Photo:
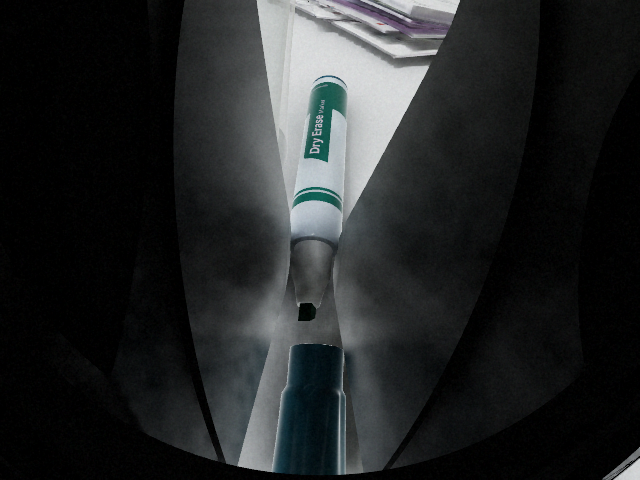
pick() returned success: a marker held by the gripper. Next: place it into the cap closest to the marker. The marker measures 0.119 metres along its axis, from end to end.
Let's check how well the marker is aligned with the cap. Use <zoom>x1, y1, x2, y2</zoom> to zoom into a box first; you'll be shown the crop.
<zoom>230, 230, 400, 400</zoom>
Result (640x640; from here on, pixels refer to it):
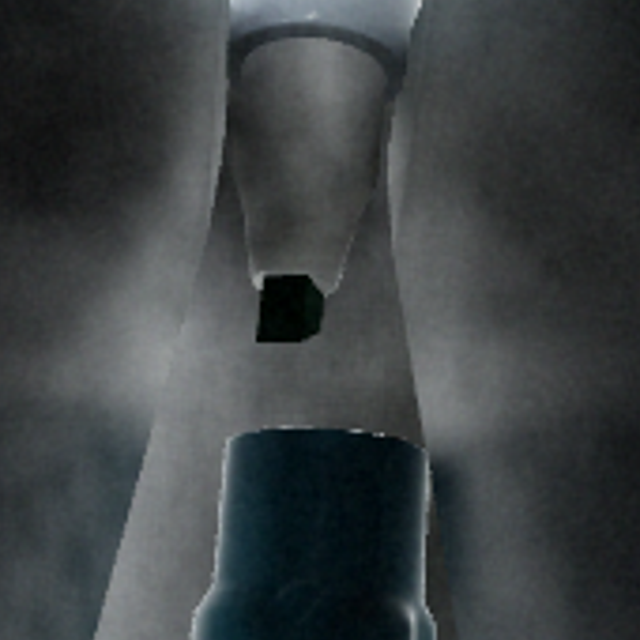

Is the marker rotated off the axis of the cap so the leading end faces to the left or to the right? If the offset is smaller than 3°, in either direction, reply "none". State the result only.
none

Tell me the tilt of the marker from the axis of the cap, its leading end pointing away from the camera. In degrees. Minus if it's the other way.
0
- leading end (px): (284, 348)
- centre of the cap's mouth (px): (327, 449)
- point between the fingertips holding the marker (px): (304, 90)
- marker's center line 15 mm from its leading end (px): (302, 162)
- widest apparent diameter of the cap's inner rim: 180 px
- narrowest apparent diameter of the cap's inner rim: 36 px
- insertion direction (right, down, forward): [-0.06, 0.84, -0.54]
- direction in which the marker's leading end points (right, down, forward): [-0.07, 0.84, -0.54]
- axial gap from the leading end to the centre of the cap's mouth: 7.2 mm
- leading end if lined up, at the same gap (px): (333, 350)
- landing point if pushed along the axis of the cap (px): (277, 446)
